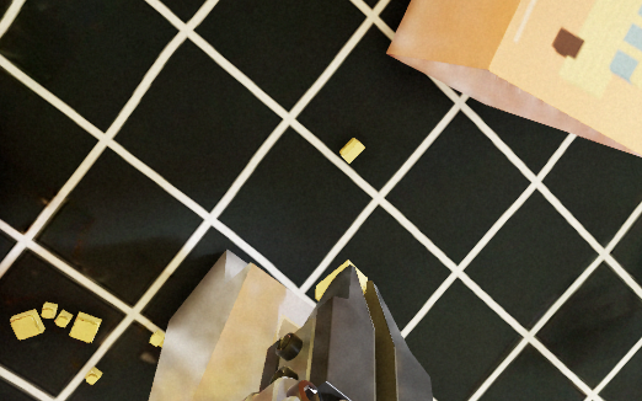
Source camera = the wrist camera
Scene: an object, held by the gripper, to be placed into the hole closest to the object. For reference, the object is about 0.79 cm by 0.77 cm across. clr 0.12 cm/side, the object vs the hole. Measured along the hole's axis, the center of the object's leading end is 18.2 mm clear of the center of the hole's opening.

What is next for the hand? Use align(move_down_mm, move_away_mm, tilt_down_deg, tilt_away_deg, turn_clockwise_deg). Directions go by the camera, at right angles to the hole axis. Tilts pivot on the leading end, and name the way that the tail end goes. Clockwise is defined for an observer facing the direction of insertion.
align(3.4, 0.6, 3, -18, -1)
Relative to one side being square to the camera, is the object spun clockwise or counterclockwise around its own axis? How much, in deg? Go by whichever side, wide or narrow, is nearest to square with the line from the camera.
25 degrees counterclockwise
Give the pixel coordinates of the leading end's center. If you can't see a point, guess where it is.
(325, 302)
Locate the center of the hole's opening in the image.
(293, 341)
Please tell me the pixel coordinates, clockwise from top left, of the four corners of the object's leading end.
(316, 285), (335, 303), (335, 319), (315, 301)
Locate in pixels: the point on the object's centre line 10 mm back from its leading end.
(353, 280)
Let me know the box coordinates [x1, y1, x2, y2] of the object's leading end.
[315, 285, 335, 319]
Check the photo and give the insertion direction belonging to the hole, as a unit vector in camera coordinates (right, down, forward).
[-0.66, 0.52, 0.54]
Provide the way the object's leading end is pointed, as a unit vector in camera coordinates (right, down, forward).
[-0.75, 0.61, 0.24]
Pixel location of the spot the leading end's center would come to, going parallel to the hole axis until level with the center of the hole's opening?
(285, 332)
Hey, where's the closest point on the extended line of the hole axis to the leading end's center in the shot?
(334, 312)
